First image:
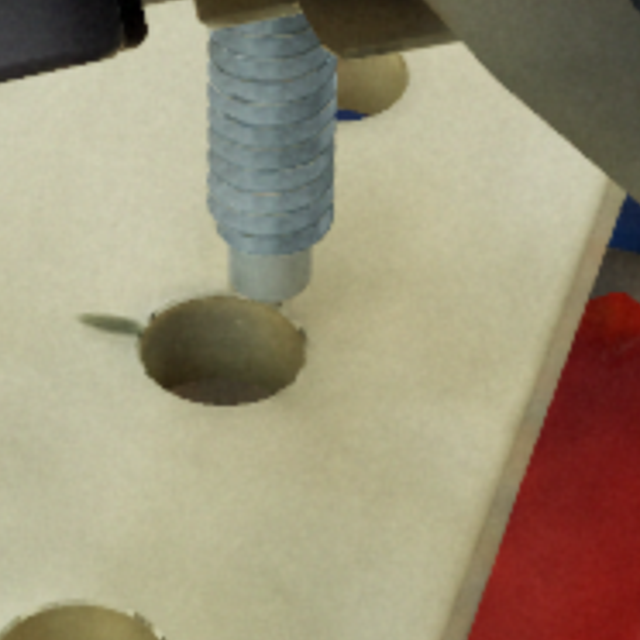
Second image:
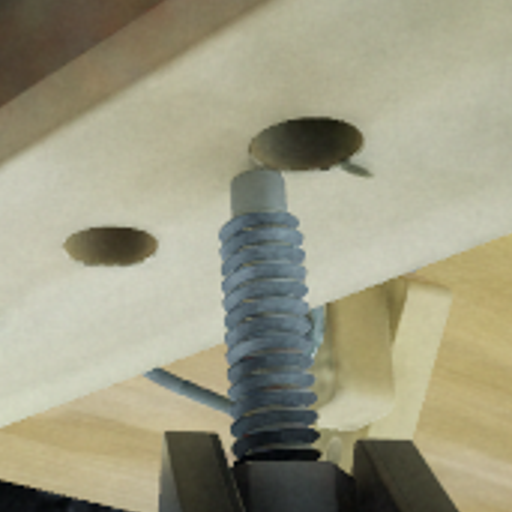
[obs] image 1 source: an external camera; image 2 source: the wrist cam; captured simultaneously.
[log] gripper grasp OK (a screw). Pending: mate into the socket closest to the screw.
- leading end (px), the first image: (269, 278)
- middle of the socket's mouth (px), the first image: (222, 348)
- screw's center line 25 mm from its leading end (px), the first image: (272, 54)
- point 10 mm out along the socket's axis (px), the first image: (225, 261)
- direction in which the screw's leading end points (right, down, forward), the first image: [0.01, 0.77, 0.64]
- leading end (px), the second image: (257, 179)
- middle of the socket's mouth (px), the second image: (306, 146)
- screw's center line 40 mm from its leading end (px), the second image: (277, 471)
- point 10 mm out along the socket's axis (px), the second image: (311, 214)
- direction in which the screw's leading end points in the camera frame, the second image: [-0.01, -0.93, 0.37]
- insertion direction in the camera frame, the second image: [0.01, -0.92, 0.38]
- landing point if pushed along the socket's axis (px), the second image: (256, 160)
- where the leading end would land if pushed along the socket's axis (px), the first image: (268, 303)
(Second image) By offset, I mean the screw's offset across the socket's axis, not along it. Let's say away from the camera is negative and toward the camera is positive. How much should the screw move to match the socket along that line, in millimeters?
+2.8 mm
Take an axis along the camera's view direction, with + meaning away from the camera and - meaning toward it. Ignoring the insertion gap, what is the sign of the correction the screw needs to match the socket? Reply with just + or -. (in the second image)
-
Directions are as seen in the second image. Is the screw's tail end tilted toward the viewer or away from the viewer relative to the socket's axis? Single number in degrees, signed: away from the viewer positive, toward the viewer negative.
1
